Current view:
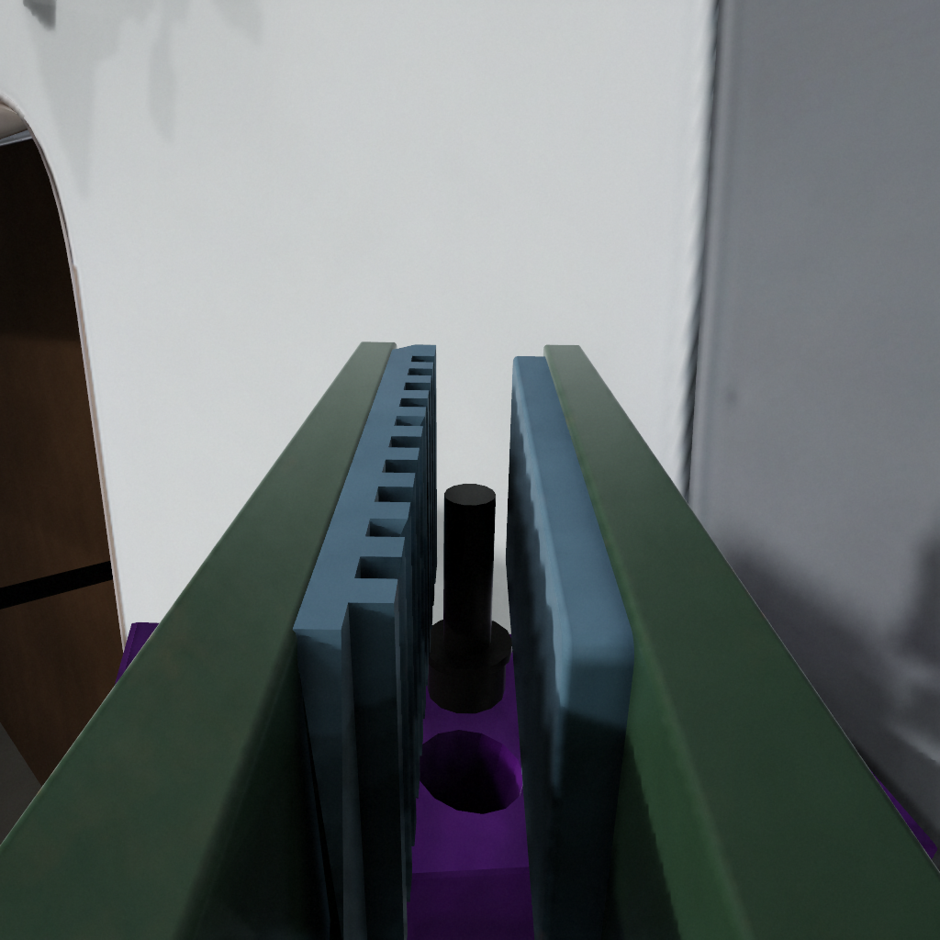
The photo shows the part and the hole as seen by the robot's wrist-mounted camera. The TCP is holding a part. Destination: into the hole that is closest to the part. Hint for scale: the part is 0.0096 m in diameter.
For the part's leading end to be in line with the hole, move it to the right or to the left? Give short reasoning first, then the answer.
Leading end at [466, 687], hole at [470, 769]
Gap along the axis ≈ 13.8 mm
Pushed straight in, it lands at [443, 783]
Its miss has a component of 23.0 px to the left
Scale that way ≈ 8.63 px/mm
Offset = 23.0 / 8.63 = 2.7 mm
=> right
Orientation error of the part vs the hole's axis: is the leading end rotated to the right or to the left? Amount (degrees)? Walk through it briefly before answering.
Leading end at [466, 687]
20 mm back along its center line: [469, 521]
If it were straight, that would be at [505, 525]
The difference has a component of 35.8 px to the left
At about 10.23 px/mm, that's 35.8 / 10.23 = 3.5 mm
Its back end leans asin(3.5 / 20) = 10° that way, so its leading end points to the right
=> right, 10°
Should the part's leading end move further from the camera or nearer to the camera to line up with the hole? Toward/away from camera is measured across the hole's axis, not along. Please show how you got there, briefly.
Leading end at [466, 687], hole at [470, 769]
Gap along the axis ≈ 13.8 mm
Pushed straight in, it lands at [443, 783]
Its miss has a component of 20.6 px nearer to the camera
Scale that way ≈ 6.37 px/mm
Offset = 20.6 / 6.37 = 3.2 mm
=> further
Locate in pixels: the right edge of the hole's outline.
[523, 784]
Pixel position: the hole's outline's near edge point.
[460, 811]
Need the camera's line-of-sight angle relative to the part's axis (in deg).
51°
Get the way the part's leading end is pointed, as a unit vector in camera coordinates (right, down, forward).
[-0.02, 0.92, 0.40]
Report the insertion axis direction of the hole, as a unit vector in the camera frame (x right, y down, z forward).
[-0.19, 0.90, 0.39]
